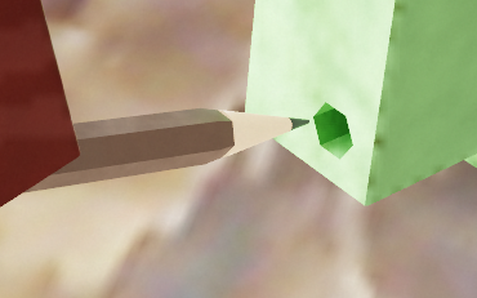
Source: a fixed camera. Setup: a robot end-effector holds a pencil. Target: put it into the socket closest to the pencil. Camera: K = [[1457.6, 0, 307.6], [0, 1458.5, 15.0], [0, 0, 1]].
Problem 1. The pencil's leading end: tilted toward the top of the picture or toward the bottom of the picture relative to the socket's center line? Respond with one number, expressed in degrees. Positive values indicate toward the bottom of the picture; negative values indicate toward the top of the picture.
10.3

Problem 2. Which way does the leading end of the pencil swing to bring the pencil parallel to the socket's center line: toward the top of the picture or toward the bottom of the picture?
Up

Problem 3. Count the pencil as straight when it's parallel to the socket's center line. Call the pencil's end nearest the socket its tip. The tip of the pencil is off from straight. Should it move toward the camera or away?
toward

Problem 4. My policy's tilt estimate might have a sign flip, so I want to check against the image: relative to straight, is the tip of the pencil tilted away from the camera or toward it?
The tip is tilted away from the camera.
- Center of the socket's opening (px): (332,130)
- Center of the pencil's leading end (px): (307,121)
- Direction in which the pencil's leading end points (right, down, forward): [0.71, -0.05, 0.70]
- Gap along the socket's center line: 3.3 mm
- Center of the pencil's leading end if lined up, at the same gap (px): (315,138)
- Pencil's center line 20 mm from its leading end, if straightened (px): (192,169)
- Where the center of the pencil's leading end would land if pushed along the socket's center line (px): (325,114)
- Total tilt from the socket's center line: 13.4 deg
